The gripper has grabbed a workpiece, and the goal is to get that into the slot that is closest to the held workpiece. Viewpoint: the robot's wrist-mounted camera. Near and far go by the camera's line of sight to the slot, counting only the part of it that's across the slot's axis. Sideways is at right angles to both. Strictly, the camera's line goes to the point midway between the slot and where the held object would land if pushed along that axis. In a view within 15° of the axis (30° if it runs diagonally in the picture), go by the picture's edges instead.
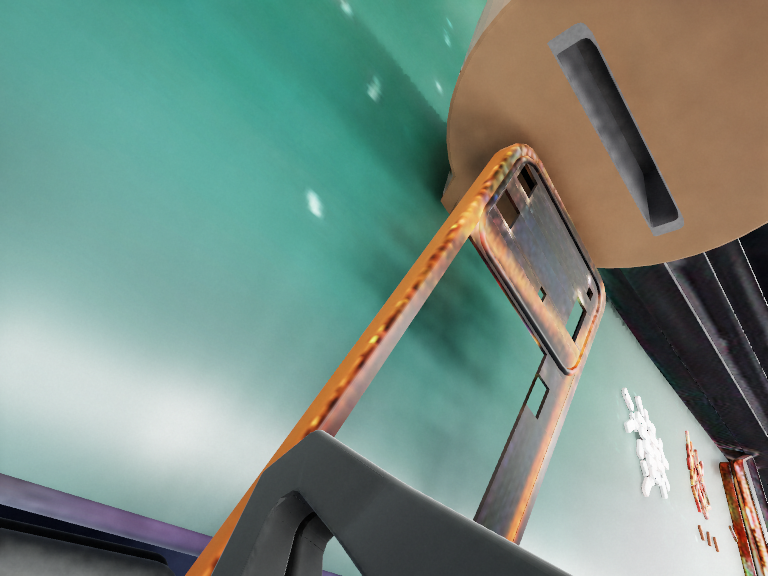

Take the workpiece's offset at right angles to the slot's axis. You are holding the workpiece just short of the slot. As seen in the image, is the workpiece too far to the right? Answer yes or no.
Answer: No
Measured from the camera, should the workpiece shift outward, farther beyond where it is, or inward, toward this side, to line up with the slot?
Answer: Inward
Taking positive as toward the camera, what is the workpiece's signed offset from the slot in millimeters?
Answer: -23.2 mm
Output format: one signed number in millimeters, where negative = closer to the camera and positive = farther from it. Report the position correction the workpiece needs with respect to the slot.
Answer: -23.2
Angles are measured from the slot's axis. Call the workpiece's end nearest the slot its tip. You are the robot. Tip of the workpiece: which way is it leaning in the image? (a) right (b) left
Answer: a
